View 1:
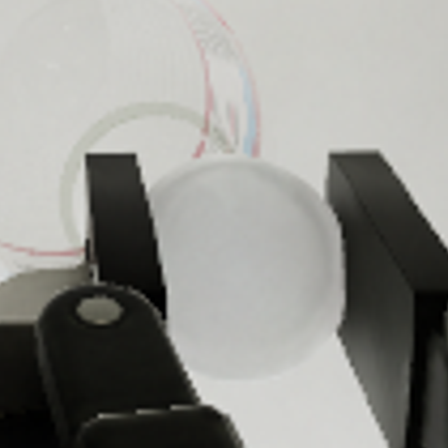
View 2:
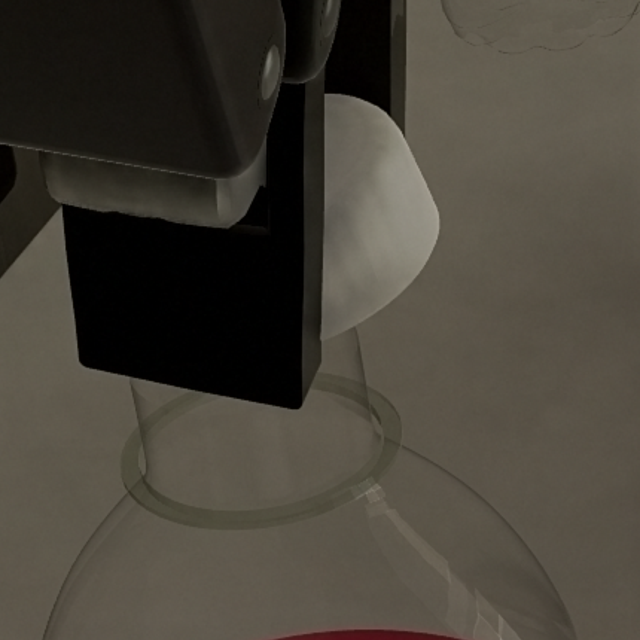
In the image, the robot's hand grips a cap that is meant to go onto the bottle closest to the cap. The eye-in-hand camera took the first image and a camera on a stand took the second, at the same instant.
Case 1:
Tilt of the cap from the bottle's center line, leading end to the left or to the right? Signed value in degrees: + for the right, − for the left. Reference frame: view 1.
8

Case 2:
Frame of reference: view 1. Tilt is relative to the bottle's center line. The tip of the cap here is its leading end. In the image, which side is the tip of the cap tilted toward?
Right

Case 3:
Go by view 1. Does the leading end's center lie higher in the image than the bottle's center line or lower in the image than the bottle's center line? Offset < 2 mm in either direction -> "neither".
lower

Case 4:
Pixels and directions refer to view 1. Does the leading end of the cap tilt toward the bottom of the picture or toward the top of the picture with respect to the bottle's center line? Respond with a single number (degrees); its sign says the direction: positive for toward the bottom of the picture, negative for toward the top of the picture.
10

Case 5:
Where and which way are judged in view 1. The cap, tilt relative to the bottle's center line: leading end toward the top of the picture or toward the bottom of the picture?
down

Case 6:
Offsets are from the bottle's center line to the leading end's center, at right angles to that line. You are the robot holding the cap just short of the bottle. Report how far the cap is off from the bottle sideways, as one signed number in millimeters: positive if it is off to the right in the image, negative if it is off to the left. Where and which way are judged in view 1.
+6 mm

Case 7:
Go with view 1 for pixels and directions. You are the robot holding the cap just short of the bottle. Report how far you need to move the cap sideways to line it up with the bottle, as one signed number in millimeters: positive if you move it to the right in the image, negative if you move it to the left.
-6 mm
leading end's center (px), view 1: (227, 261)
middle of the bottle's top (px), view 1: (171, 215)
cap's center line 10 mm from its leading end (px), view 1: (240, 270)
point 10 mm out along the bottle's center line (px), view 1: (191, 235)
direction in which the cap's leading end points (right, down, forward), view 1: [-0.01, 0.13, 0.99]
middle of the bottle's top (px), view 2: (242, 353)
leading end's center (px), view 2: (299, 268)
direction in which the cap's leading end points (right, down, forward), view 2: [0.43, 0.80, 0.42]
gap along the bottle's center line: 6 mm
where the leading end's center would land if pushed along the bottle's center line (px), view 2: (308, 322)
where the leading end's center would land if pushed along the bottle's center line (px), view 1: (214, 248)

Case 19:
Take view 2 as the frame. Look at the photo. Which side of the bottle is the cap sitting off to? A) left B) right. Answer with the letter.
B
